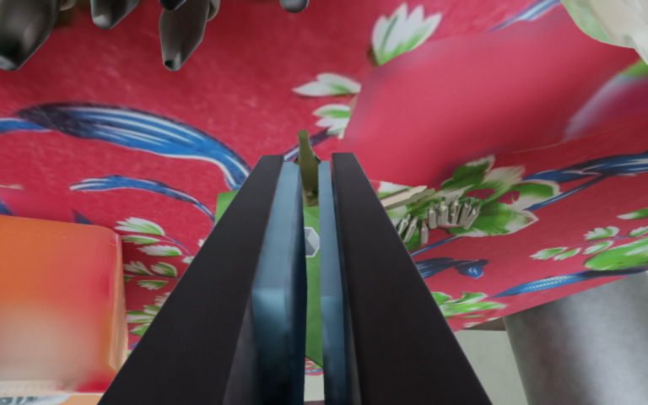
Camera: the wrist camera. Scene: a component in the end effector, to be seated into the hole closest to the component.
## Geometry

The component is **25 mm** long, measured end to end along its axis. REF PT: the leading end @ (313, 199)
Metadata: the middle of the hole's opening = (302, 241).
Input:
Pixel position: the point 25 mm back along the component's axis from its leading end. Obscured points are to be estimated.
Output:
(302, 133)

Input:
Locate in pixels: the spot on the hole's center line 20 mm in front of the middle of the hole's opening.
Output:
(308, 225)

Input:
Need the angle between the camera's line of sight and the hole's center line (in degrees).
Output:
12°

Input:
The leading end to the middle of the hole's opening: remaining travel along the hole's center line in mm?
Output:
Hard to tell when looking along the axis: probably 22 to 34 mm. A side view would settle it.

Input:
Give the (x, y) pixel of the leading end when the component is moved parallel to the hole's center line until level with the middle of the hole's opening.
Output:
(302, 232)

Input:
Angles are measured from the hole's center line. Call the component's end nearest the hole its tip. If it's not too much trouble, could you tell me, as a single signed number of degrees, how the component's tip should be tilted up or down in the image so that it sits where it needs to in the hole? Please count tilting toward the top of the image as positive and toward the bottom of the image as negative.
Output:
+7°

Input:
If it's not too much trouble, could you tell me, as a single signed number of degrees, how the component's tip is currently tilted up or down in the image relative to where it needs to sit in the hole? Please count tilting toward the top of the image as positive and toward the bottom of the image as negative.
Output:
-7°

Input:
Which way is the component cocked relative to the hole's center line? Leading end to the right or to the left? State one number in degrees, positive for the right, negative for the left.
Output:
9

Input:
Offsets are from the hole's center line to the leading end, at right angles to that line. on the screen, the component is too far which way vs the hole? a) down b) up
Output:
b

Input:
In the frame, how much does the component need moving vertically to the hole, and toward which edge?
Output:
2.9 mm, toward the bottom edge

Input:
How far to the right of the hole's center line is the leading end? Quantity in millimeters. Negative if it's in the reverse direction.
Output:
-0.2
